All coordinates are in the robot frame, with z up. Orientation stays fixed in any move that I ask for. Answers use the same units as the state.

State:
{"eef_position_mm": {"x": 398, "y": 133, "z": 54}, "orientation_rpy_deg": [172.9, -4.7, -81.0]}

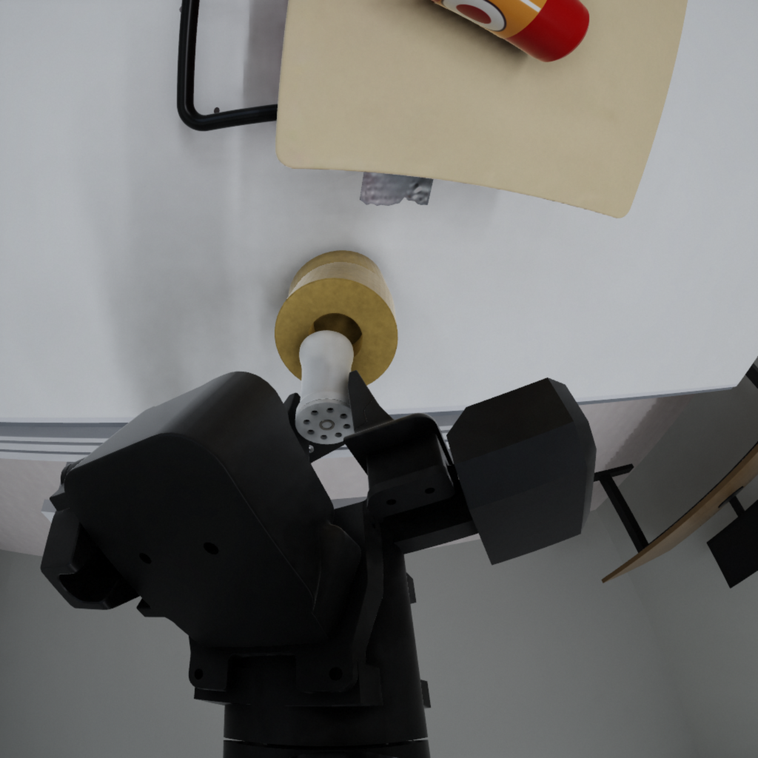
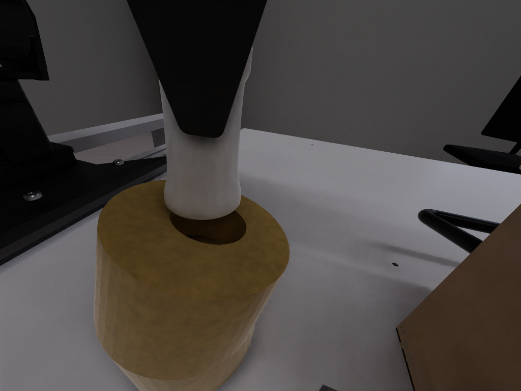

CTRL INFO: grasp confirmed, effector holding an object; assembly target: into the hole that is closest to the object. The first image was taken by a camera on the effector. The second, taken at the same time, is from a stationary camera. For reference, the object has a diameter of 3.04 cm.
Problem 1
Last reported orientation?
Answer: [172.9, -4.7, -81.0]

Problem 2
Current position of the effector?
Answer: {"x": 398, "y": 133, "z": 54}
